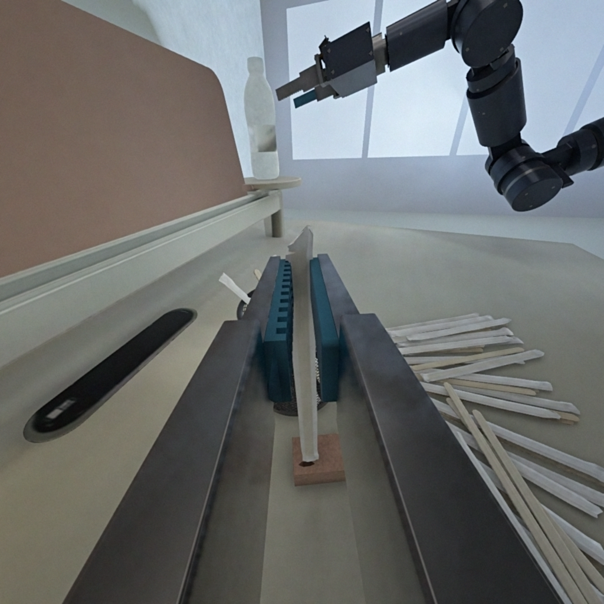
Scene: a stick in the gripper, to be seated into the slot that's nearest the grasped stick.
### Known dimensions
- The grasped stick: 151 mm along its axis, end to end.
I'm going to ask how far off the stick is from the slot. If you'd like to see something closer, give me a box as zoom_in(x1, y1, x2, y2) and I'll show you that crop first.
zoom_in(260, 410, 360, 510)
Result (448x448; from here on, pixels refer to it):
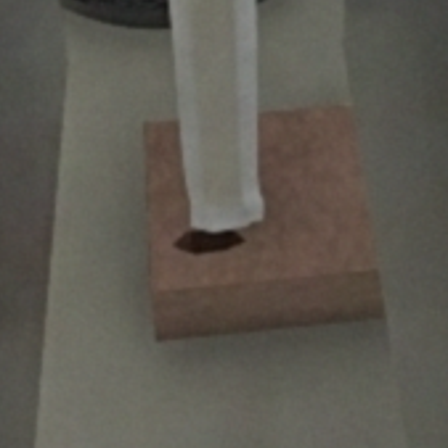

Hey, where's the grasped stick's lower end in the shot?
[226, 222]

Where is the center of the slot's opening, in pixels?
[209, 240]

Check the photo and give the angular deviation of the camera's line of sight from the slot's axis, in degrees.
23.8 deg

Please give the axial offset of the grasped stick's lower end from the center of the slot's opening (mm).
17 mm

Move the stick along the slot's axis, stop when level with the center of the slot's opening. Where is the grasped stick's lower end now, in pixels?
[227, 277]

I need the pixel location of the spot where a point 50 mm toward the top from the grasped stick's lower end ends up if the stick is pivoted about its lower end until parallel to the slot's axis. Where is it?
[222, 17]

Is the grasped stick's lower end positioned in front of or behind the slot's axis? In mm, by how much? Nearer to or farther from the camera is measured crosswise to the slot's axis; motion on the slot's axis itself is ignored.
In front, 5 mm

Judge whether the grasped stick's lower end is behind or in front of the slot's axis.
In front

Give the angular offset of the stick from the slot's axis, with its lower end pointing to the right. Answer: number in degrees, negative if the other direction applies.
0.9

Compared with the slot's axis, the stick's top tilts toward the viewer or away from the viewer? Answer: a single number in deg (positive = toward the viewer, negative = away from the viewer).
0.3
